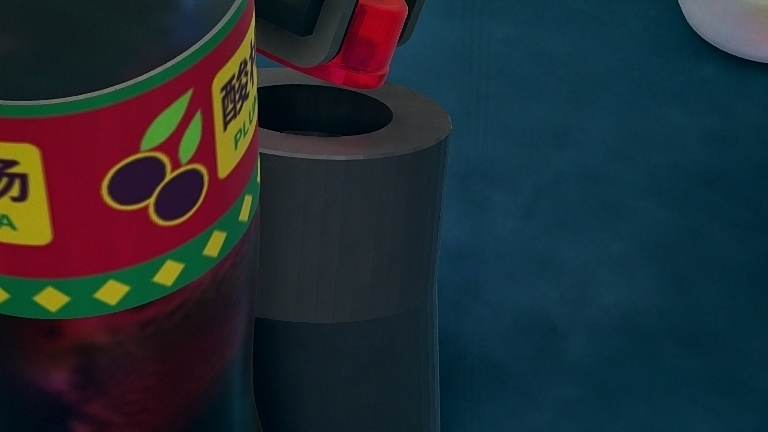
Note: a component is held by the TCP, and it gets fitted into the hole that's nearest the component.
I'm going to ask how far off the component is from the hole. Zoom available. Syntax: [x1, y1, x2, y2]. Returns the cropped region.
[80, 0, 430, 350]
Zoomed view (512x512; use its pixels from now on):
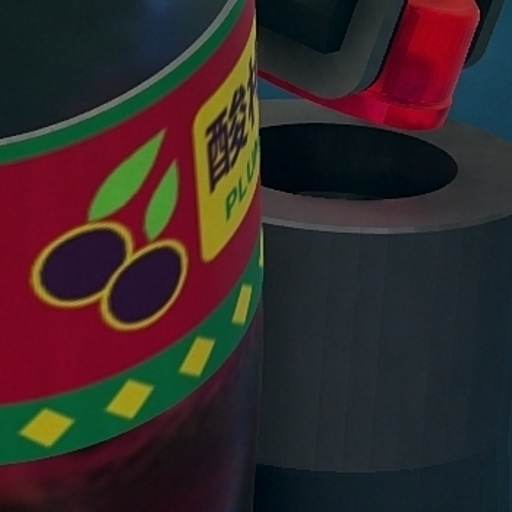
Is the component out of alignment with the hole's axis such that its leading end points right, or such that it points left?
Left
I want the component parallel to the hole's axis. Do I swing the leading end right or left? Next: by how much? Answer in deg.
16 deg right
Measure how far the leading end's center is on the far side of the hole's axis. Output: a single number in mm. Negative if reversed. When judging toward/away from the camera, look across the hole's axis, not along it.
-0.7
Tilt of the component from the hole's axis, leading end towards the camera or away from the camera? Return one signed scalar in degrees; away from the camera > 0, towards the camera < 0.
-2
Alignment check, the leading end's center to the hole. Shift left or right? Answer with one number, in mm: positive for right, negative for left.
+1.6
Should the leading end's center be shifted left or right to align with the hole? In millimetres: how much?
1.6 mm right
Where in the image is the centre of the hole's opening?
[338, 160]
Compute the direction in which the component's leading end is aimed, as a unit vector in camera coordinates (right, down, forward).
[-0.35, 0.89, 0.28]
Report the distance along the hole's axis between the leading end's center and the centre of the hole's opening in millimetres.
10.9 mm
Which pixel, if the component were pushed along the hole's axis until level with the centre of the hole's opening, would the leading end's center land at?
[326, 161]
